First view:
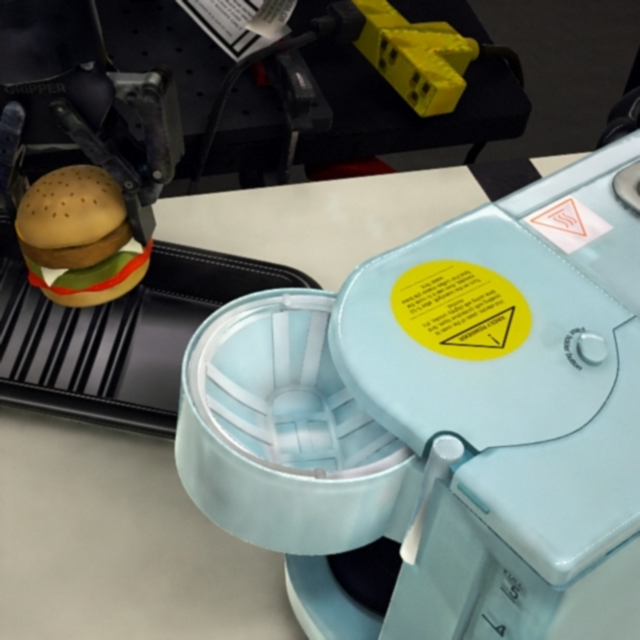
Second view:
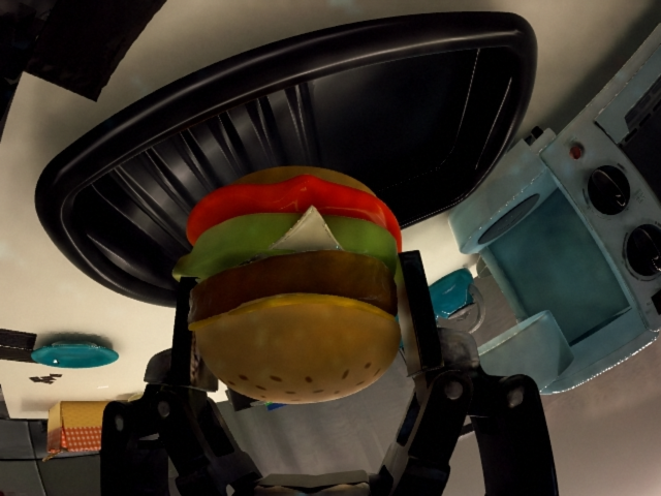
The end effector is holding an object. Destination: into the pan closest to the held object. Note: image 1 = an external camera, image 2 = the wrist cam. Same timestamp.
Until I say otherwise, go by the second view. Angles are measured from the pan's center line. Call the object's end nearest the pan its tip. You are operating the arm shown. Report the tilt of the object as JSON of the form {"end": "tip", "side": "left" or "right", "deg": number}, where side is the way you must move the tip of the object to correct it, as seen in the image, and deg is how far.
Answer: {"end": "tip", "side": "left", "deg": 17}
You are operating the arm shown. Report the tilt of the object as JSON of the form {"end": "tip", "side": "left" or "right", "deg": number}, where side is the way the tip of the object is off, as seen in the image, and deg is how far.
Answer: {"end": "tip", "side": "right", "deg": 17}
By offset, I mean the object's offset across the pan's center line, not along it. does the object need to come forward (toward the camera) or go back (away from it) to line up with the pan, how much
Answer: back, 17.2 mm
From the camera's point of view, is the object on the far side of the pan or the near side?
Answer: The near side
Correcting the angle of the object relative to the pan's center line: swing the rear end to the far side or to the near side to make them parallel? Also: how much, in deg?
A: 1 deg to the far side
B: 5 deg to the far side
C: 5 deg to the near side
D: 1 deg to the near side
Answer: B
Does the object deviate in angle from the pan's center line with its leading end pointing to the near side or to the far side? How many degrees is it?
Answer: Far side, 5 deg
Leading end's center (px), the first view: [93, 272]
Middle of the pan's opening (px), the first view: [121, 318]
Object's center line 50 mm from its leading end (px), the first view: [71, 203]
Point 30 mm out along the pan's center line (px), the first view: [124, 282]
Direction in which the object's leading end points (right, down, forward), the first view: [0.16, 0.76, 0.63]
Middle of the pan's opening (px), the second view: [331, 194]
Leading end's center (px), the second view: [296, 226]
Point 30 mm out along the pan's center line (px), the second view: [359, 246]
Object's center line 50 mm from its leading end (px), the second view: [301, 358]
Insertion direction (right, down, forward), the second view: [-0.38, -0.82, 0.43]
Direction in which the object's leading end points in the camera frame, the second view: [-0.08, -0.88, 0.47]
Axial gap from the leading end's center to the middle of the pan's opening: 18.5 mm
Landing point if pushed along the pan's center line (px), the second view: [282, 192]
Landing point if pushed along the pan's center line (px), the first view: [92, 294]
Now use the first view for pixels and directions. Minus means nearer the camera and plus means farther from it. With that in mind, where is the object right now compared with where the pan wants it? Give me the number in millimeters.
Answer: +18.8 mm
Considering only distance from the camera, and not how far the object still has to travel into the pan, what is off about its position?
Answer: It is too far from the camera
